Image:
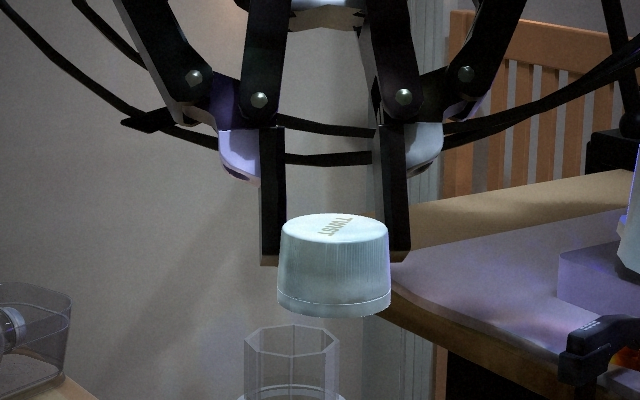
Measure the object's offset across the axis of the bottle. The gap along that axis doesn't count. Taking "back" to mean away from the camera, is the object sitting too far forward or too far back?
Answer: too far back

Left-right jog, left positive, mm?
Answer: 11.6 mm

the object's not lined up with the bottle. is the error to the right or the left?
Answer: to the right

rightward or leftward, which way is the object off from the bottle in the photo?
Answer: rightward
